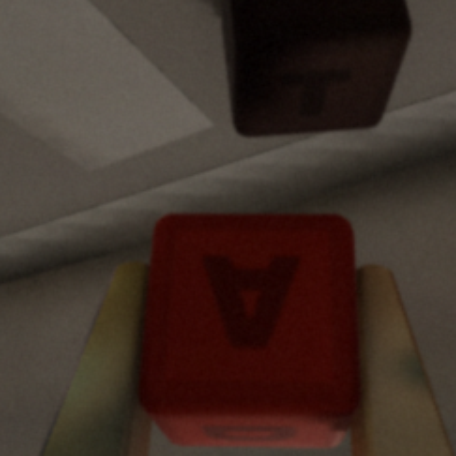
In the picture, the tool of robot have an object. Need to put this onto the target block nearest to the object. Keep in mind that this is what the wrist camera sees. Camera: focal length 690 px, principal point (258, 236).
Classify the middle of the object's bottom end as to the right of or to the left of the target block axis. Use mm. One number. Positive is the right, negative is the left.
-17
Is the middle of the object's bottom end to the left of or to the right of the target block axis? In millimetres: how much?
17 mm left
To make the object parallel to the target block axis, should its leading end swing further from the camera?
no
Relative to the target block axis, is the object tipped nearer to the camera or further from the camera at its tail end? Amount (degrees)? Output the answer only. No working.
2 deg nearer
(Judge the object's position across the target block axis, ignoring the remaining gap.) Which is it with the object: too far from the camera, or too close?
Too far from the camera, 2 mm.
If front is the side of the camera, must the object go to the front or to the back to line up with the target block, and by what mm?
To the front, 2 mm.
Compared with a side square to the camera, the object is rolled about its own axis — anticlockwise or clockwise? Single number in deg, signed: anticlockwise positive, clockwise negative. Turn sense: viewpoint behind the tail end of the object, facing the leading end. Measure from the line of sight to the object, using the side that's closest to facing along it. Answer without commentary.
2
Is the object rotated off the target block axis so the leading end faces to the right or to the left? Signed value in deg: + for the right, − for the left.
7
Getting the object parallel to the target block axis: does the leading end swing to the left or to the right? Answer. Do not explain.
left
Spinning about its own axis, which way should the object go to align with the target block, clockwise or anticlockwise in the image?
It should go clockwise.
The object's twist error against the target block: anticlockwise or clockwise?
The twist error is anticlockwise.
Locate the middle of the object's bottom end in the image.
(255, 249)
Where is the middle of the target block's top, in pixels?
(317, 93)
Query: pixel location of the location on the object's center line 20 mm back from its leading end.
(253, 351)
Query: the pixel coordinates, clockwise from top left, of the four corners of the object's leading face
(156, 207), (350, 208), (335, 282), (180, 281)
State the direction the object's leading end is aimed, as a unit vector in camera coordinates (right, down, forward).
[0.02, -0.90, 0.44]
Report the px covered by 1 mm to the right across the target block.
4.9
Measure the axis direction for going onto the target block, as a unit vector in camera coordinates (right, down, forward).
[-0.11, -0.90, 0.41]
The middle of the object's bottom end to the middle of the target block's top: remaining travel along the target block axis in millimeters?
32 mm
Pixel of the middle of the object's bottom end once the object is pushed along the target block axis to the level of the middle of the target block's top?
(239, 111)
